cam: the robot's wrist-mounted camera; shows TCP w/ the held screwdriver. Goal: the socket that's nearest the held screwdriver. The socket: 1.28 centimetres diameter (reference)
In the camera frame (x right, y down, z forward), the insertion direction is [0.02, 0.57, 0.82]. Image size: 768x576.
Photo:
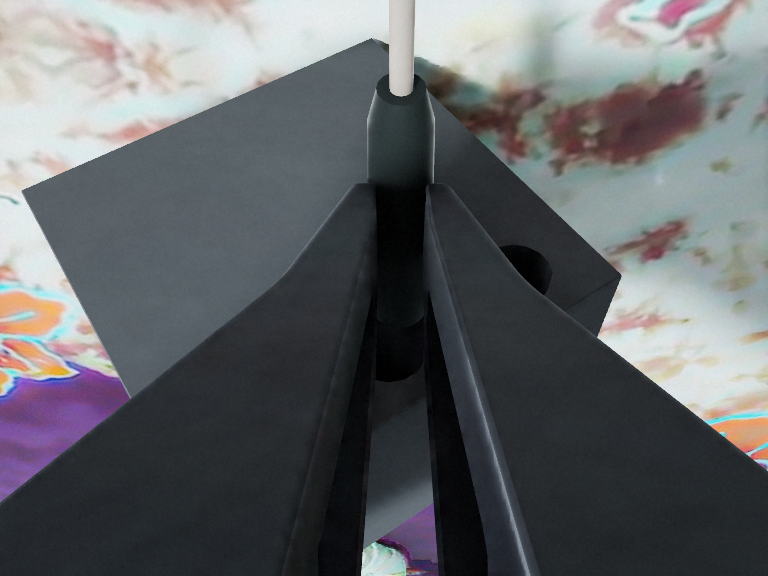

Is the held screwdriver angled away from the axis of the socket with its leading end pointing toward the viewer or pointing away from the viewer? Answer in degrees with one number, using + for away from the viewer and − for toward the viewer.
1
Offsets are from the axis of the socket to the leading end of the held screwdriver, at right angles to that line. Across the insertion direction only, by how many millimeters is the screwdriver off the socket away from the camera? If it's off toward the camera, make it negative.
+6.2 mm
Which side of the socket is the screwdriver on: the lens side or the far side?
the far side
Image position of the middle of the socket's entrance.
[388, 348]
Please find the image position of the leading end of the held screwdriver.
[399, 309]
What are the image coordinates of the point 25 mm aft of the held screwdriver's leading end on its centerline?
[399, 217]
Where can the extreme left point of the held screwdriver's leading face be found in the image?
[373, 310]
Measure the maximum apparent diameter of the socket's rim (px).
77
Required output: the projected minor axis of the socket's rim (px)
66
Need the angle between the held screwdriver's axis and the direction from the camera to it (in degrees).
32
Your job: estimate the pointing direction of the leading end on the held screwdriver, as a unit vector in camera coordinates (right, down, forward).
[0.01, 0.56, 0.83]
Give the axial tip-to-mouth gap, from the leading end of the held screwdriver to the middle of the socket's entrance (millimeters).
2.2
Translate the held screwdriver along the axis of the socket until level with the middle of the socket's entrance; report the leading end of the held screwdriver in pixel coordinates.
[399, 316]
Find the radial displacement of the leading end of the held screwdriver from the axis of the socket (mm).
6.5
